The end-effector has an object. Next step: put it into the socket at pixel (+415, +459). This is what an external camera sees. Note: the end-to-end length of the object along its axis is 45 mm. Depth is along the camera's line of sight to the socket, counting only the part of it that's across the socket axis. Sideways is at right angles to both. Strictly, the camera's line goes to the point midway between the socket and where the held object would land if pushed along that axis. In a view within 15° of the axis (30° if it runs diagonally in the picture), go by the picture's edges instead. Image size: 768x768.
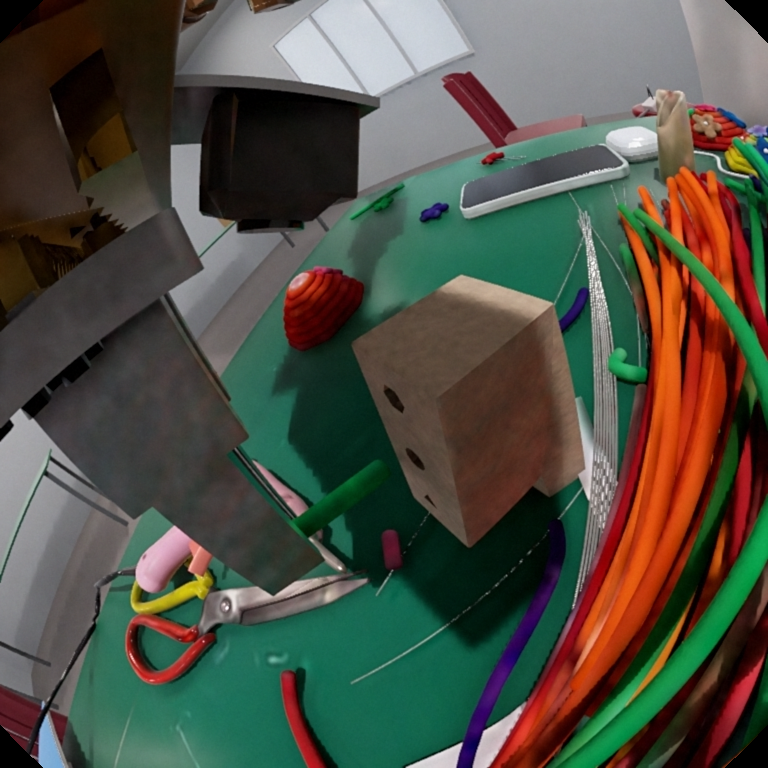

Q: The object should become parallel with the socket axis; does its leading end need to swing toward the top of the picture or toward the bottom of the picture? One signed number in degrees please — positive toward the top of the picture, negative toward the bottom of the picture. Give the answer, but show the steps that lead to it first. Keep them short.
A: Leading end at (386, 466)
20 mm back along its center line: (322, 513)
If it were straight, that would be at (323, 513)
The difference has a component of 0.6 px toward the top of the picture
At about 4.05 px/mm, that's 0.6 / 4.05 = 0.1 mm
Its rear end leans asin(0.1 / 20) = 0° that way
=> 0
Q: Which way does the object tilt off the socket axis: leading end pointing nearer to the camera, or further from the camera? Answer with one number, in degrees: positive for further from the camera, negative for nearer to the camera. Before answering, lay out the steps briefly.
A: If it were straight, the object would be seen about 80° from end-on
It's seen about 78° from end-on
Its rear end leans 80 - 78 = 2° nearer to the camera, so its leading end points further from the camera
=> 2
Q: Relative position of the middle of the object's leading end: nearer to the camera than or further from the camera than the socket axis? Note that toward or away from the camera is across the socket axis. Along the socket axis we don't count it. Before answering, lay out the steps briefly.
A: Leading end at (386, 466), socket at (415, 459)
Gap along the axis ≈ 4.6 mm
Pushed straight in, it lands at (400, 455)
Its miss has a component of 9.0 px further from the camera
Scale that way ≈ 0.97 px/mm
Offset = 9.0 / 0.97 = 9.3 mm
=> further
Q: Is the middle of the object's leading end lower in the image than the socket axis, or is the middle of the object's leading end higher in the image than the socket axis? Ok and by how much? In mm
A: higher, 3.0 mm
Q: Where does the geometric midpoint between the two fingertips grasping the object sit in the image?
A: (283, 551)
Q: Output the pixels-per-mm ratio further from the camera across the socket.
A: 1.1
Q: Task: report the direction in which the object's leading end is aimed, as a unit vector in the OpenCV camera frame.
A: [0.78, -0.54, 0.33]
